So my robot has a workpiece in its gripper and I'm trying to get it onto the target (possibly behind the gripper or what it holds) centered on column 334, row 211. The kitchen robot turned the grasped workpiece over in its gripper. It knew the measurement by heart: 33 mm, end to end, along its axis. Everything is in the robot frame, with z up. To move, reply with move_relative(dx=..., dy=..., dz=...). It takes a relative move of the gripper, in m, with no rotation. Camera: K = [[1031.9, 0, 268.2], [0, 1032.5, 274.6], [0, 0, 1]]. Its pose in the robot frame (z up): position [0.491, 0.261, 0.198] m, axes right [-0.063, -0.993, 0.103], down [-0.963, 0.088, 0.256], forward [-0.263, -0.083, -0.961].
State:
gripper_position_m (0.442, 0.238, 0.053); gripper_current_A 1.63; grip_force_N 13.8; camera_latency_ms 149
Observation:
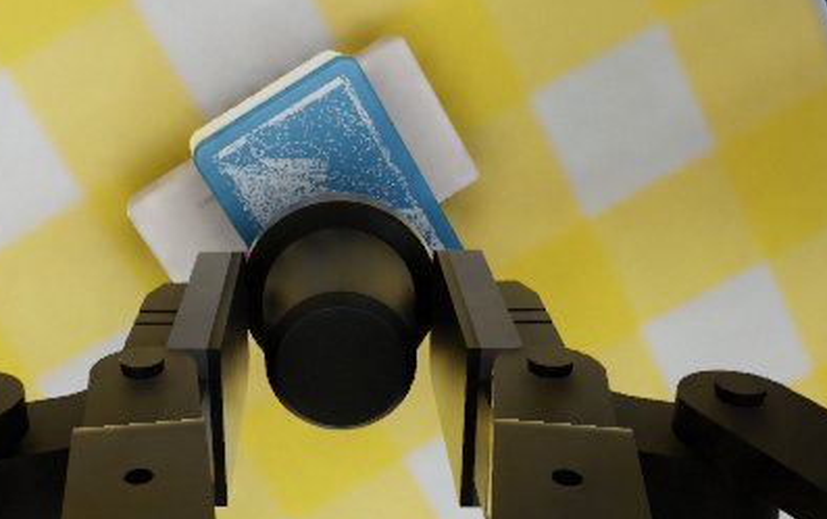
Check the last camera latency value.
149 ms
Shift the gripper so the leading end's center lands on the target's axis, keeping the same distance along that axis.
move_relative(dx=0.011, dy=-0.001, dz=0.000)
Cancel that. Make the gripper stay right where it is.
move_relative(dx=0.000, dy=0.000, dz=0.000)
